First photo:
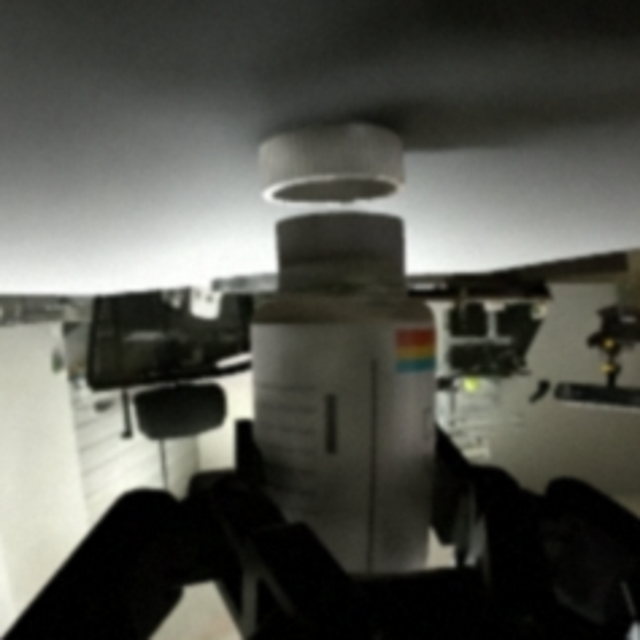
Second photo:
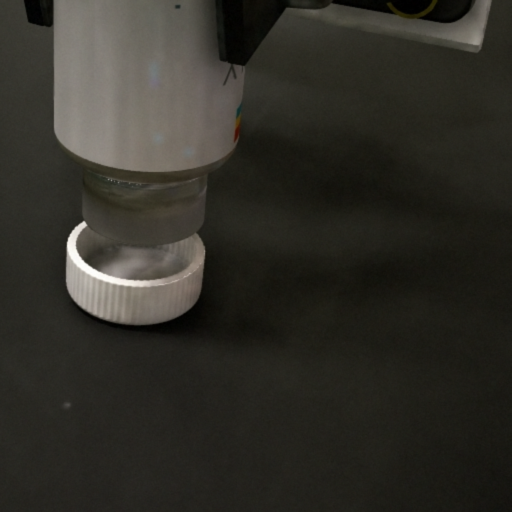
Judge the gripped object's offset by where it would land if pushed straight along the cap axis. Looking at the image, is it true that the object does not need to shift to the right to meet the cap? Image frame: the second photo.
Yes
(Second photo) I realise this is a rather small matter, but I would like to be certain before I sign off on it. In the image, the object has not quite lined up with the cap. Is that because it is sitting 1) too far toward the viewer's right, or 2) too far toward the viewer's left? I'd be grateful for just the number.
1
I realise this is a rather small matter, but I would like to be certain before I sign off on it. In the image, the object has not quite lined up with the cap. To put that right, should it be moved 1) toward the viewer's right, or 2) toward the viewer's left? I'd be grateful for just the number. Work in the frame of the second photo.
2
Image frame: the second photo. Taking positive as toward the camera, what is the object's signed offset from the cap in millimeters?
-2.7 mm
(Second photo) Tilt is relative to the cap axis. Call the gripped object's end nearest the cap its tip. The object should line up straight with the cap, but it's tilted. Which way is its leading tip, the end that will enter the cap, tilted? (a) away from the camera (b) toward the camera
b
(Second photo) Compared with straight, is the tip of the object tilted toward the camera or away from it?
The tip is tilted 2° toward the camera.
